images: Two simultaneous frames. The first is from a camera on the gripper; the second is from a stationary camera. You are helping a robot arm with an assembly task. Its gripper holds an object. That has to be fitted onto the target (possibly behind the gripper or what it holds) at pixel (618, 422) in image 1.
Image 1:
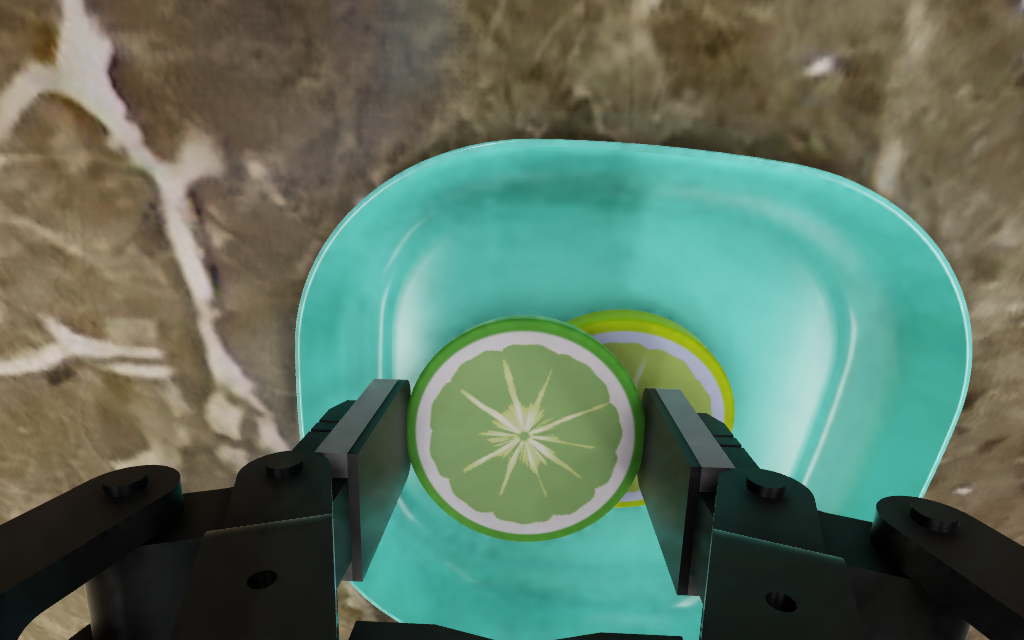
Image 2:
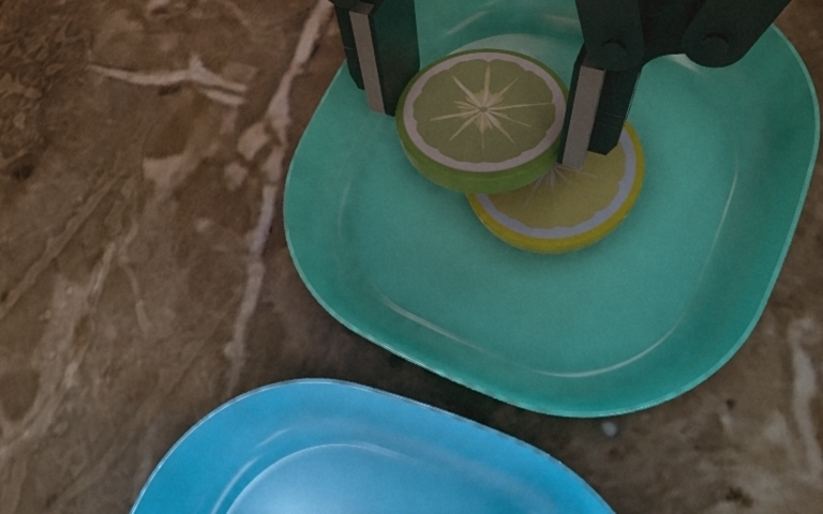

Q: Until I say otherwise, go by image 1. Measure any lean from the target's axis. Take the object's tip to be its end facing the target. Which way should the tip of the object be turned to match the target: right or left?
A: Right
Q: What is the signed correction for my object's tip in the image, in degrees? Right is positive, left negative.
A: 2.2°
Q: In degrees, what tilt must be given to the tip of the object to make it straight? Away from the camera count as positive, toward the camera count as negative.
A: -11.8°
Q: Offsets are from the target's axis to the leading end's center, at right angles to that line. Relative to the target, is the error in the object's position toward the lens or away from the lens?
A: Toward the lens
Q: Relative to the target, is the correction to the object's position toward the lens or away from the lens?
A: Away from the lens
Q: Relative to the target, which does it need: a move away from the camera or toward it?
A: away
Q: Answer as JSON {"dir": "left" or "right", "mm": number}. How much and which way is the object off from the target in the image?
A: {"dir": "left", "mm": 21.0}
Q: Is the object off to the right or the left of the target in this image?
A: The left
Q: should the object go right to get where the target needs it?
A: yes
